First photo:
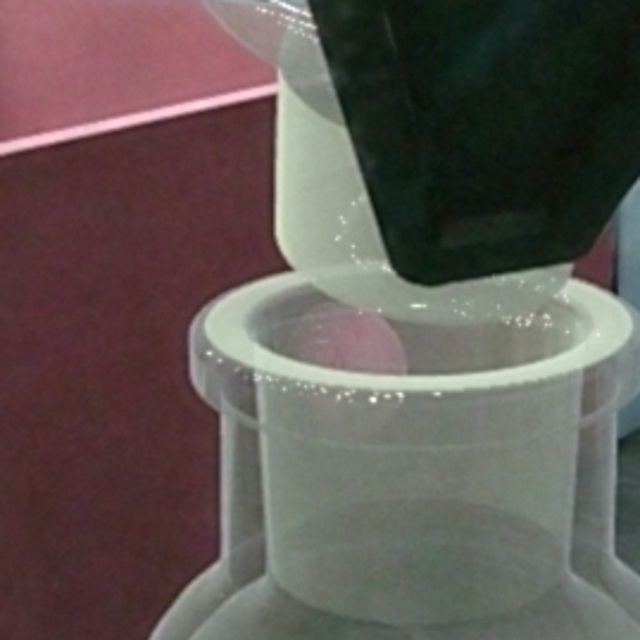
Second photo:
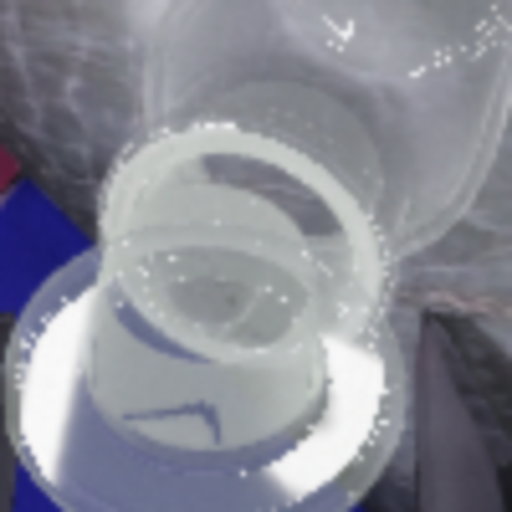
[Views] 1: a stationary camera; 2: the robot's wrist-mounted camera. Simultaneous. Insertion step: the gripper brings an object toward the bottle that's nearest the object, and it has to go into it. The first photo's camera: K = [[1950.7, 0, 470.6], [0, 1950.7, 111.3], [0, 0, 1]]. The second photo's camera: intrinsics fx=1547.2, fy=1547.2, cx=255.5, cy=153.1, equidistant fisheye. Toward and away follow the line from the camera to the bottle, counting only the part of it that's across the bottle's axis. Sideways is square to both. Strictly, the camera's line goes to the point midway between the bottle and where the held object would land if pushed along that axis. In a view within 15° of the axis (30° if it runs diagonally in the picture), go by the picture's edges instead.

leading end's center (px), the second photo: (207, 276)
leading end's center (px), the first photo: (425, 238)
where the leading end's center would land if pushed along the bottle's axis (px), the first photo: (425, 311)
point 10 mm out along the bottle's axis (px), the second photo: (211, 309)
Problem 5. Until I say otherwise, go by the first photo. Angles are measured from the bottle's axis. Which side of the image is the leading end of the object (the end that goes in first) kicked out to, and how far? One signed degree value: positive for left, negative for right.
7°
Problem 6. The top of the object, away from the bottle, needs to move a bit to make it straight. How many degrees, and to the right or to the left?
7° to the left
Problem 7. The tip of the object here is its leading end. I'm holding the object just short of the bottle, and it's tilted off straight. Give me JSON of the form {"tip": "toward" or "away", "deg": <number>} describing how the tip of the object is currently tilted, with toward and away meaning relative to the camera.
{"tip": "away", "deg": 17}
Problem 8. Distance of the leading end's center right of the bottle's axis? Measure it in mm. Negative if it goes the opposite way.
0.4
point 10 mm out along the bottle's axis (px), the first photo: (420, 188)
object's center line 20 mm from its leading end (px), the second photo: (204, 388)
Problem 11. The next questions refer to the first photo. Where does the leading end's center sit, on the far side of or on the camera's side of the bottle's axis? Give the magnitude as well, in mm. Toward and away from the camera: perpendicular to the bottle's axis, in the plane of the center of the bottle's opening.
far side, 2.0 mm
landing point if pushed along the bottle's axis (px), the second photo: (224, 246)
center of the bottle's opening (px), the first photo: (420, 319)
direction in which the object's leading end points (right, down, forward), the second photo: [-0.01, -0.46, 0.89]
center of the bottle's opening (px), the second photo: (240, 254)
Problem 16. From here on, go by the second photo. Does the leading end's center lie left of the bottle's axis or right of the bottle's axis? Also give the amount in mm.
left, 2.0 mm
